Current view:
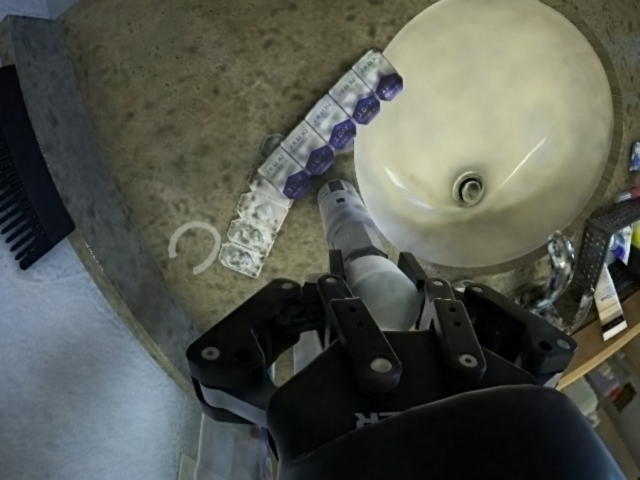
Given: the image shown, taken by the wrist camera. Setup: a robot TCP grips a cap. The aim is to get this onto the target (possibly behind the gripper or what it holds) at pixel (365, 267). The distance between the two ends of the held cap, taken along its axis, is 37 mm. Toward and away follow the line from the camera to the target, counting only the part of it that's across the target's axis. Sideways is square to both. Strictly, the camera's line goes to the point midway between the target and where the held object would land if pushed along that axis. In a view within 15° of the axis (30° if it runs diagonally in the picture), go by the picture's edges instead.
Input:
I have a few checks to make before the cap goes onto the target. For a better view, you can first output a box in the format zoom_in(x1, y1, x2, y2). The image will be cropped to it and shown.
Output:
zoom_in(290, 230, 470, 410)
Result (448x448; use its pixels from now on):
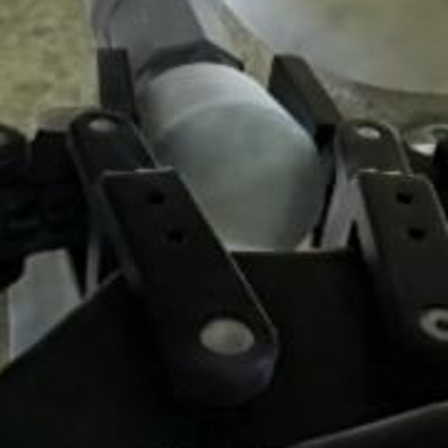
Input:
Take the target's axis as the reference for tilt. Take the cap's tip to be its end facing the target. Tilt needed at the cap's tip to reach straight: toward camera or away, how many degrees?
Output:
Toward, 21.2°
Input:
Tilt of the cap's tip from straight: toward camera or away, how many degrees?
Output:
Away, 21.2°
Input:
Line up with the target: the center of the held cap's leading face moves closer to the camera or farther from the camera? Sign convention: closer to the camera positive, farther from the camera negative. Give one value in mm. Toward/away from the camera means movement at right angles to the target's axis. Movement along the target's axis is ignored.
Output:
2
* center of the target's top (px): (186, 94)
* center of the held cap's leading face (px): (200, 137)
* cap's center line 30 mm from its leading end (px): (225, 184)
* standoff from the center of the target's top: 14 mm
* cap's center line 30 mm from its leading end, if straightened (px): (235, 231)
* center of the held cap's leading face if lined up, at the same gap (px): (200, 129)
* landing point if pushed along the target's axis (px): (187, 102)
